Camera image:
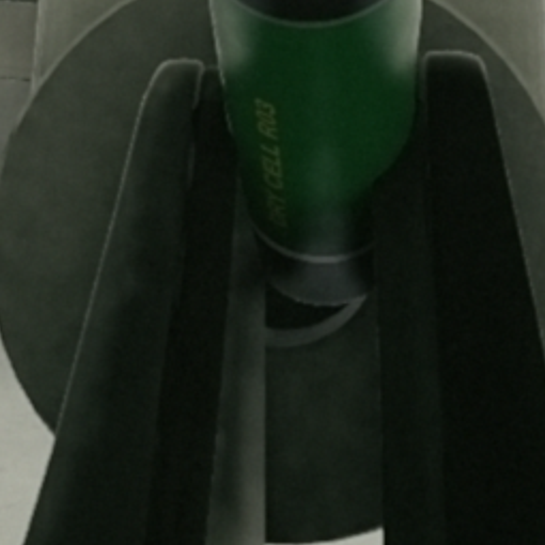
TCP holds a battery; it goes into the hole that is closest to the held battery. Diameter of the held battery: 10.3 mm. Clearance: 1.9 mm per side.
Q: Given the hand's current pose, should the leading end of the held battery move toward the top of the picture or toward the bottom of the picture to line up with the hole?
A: Down
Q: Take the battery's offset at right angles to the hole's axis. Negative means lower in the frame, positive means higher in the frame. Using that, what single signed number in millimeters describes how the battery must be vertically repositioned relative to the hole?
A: -2 mm
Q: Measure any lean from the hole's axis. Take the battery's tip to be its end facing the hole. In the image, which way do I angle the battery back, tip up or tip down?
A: Tip up
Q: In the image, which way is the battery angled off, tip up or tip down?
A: Tip down
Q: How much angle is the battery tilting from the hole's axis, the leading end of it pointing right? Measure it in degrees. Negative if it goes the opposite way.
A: 1
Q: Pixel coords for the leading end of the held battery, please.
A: [327, 241]
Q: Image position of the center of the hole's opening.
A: [281, 251]
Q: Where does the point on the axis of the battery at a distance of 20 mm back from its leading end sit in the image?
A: [320, 107]
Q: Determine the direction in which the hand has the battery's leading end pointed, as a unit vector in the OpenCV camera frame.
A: [0.03, 0.40, 0.92]
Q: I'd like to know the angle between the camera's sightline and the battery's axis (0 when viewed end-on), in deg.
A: 21
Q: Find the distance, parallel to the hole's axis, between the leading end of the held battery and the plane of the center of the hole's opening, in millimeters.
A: Can't tell exactly when looking along the axis: roughly 5 to 19 mm. A side view would help.
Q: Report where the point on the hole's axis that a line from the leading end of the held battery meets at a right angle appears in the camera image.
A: [272, 269]
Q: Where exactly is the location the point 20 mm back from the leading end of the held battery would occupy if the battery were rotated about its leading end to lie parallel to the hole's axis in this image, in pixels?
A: [323, 264]
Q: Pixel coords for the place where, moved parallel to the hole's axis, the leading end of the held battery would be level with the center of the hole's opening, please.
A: [329, 227]
